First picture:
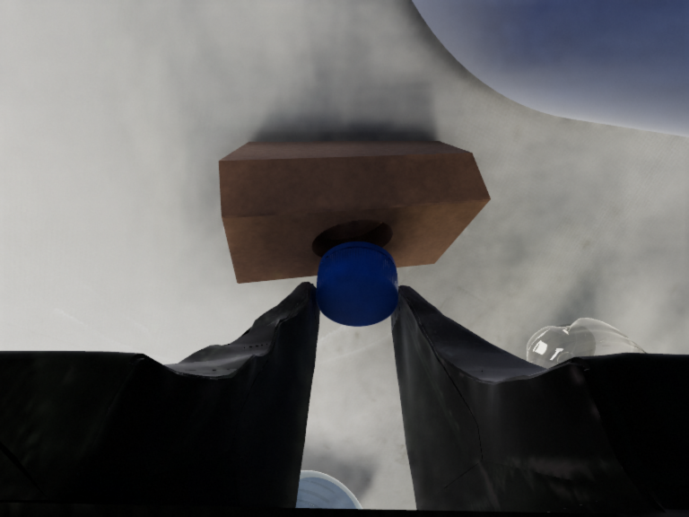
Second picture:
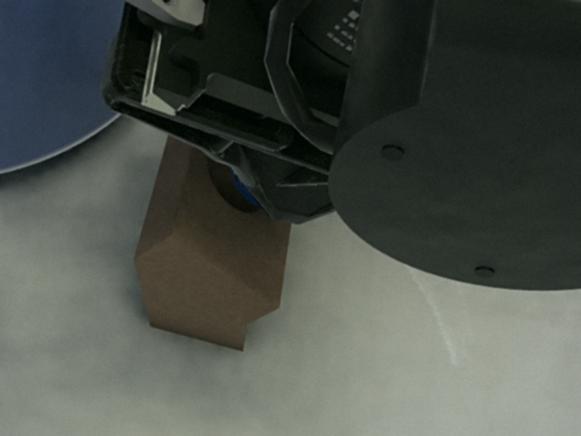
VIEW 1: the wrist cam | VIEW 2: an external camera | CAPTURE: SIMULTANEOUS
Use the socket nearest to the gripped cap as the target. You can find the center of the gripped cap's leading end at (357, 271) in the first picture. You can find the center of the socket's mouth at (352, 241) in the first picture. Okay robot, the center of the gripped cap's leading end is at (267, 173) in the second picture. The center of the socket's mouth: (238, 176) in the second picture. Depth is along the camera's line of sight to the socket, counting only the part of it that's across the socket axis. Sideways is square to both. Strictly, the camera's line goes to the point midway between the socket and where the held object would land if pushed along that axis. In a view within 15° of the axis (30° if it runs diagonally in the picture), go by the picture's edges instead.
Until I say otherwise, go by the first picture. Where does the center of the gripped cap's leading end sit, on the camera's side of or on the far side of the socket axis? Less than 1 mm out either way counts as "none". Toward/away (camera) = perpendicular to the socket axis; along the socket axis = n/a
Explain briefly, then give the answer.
The first picture: leading end at (357, 271), socket at (352, 241)
The second picture: leading end at (267, 173), socket at (238, 176)
Let g be the gap along the axis, d the offset away from the first picture's camera, and s the offset to the right in the first picture
s ≈ -0.5 mm
In the first picture it looks 11.1 mm out along the axis: 0.9 g + 0.45 d = 11.1
In the second picture it looks 5.2 mm across the axis (down is positive): 0.68 d - 0.73 s = 5.2
Solving: g = 8.8 mm, d = 7.1 mm
Final answer: Far side

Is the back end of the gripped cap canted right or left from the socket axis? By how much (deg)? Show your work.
Leading end at (357, 271)
10 mm back along its center line: (357, 290)
If it were straight, that would be at (362, 296)
The difference has a component of 3.9 px left
At about 2.78 px/mm, that's 3.9 / 2.78 = 1.4 mm
Its back end leans asin(1.4 / 10) = 8° that way, so its leading end points right
Final answer: 8° left

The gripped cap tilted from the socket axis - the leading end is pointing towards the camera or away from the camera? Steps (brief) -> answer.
If it were straight, the gripped cap would be seen about 68° from end-on
It's seen about 45° from end-on
Its back end leans 68 - 45 = 23° towards the camera, so its leading end points away from the camera
Final answer: Away
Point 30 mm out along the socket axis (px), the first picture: (369, 320)
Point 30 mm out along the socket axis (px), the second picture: (293, 139)
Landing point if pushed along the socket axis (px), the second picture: (252, 183)
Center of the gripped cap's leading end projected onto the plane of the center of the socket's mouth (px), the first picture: (352, 250)
